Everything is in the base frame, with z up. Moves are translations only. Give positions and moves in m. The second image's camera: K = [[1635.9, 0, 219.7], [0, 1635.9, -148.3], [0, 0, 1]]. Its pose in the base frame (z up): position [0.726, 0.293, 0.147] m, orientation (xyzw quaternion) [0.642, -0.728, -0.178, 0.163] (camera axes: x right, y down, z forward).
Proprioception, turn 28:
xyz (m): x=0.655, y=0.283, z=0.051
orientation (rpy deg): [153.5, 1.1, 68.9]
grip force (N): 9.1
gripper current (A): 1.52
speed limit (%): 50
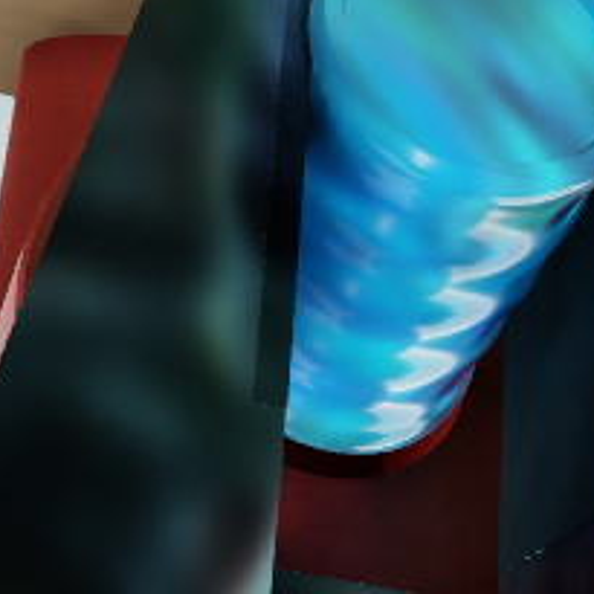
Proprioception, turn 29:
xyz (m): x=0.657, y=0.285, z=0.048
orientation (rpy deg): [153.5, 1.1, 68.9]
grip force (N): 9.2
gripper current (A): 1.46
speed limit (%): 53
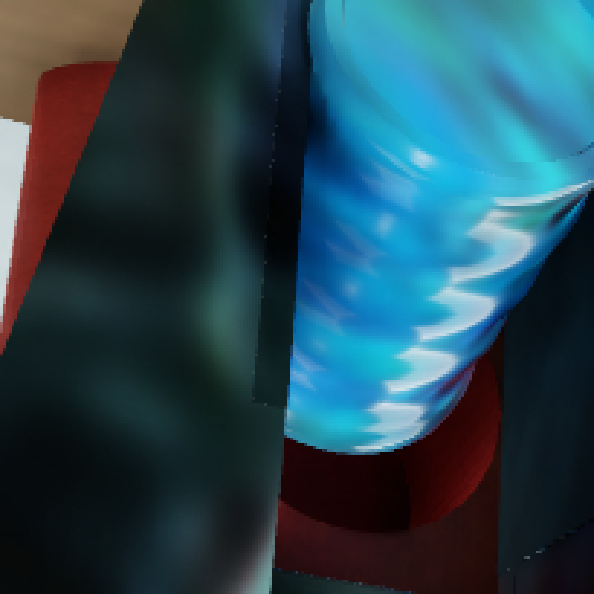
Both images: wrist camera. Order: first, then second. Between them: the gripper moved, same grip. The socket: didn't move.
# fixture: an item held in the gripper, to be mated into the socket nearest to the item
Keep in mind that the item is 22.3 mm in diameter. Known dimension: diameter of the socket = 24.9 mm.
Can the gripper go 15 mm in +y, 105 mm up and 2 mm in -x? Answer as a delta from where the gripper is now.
x=-0.002, y=0.015, z=0.105
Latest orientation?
[153.5, 1.1, 68.9]
